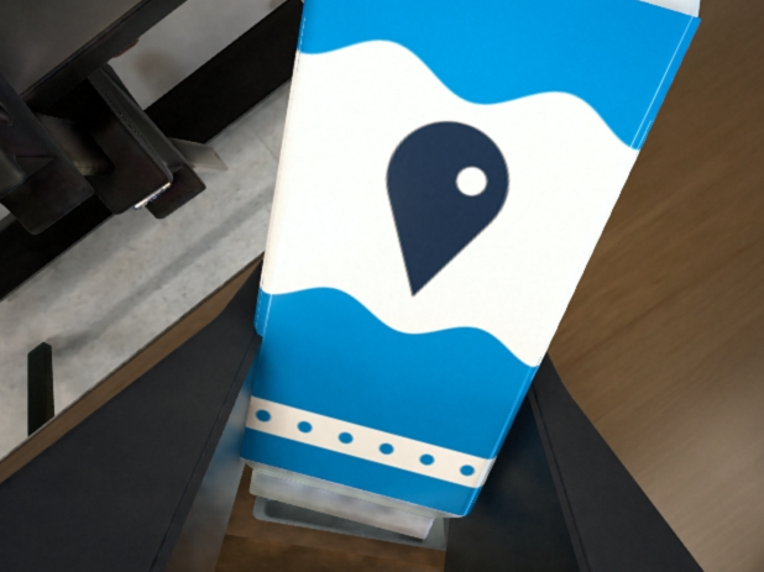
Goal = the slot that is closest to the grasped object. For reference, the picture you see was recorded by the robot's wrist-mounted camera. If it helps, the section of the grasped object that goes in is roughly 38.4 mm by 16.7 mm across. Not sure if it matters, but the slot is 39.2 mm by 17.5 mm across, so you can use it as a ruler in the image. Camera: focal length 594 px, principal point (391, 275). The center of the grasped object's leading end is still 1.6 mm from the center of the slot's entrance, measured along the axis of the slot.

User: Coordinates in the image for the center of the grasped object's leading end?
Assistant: (338, 514)
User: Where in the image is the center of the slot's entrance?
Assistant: (358, 497)
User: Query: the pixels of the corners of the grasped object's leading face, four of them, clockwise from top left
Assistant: (253, 486), (425, 529), (424, 542), (248, 497)
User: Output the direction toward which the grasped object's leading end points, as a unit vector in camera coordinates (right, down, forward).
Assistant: [-0.24, 0.85, 0.47]
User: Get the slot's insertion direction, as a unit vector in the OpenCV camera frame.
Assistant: [-0.26, 0.84, 0.47]
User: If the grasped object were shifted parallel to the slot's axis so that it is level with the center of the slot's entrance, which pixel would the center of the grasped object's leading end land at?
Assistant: (336, 519)
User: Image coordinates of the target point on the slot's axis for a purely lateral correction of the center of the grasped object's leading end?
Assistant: (359, 492)
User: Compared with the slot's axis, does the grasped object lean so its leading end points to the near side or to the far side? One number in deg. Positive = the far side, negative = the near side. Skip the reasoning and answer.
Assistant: 0
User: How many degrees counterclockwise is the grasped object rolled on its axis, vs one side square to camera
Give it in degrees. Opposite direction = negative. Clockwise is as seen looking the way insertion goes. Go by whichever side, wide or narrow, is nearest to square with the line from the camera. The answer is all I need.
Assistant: 4
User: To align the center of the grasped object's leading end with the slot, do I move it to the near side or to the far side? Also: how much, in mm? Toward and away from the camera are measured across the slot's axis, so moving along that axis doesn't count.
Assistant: far side, 7.2 mm
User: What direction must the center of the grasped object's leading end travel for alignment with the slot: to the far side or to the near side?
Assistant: far side
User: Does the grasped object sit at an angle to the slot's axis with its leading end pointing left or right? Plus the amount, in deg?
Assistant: right, 1 deg
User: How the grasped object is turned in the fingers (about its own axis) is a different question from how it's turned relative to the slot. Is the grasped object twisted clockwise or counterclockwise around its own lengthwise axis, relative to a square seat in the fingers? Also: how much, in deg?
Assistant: clockwise, 6 deg
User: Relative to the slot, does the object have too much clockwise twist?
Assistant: Yes.
